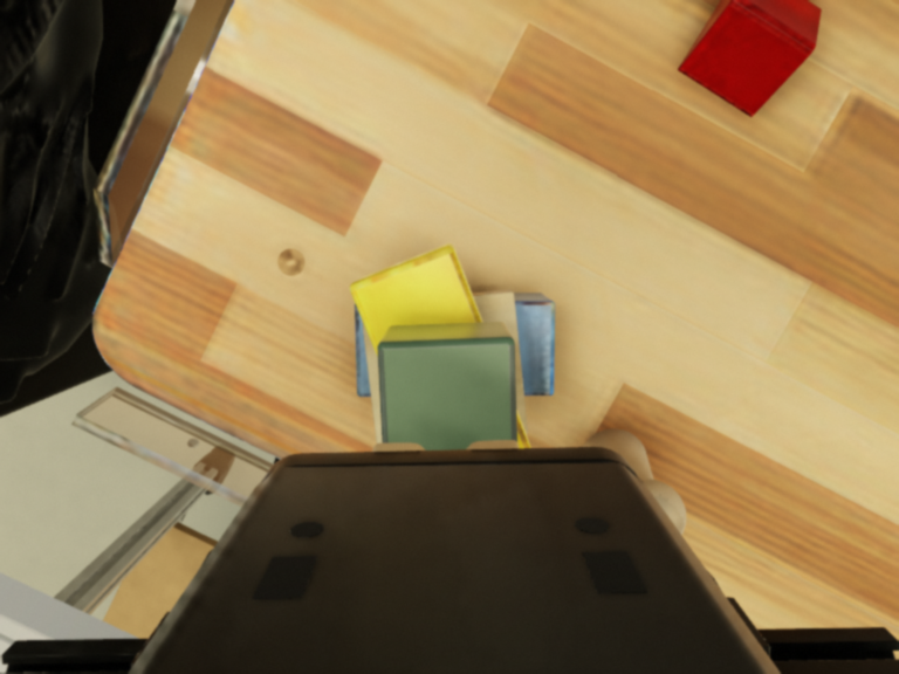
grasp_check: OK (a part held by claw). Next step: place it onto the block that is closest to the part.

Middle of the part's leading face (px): (447,502)
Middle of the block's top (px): (448,406)
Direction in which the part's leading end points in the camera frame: [-0.01, -0.36, 0.93]
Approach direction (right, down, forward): [0.00, -0.14, 0.99]
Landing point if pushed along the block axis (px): (448,450)
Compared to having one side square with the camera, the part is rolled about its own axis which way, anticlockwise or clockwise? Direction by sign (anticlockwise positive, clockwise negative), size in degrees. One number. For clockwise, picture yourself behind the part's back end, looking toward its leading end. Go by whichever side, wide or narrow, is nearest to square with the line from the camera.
1
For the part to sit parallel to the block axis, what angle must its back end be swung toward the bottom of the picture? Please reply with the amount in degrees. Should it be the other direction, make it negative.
-13
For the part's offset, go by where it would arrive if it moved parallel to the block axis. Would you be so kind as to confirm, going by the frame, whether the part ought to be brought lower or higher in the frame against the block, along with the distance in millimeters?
Higher, 10 mm
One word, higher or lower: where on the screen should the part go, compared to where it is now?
higher
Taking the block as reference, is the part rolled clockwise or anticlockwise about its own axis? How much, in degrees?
Clockwise, 1°
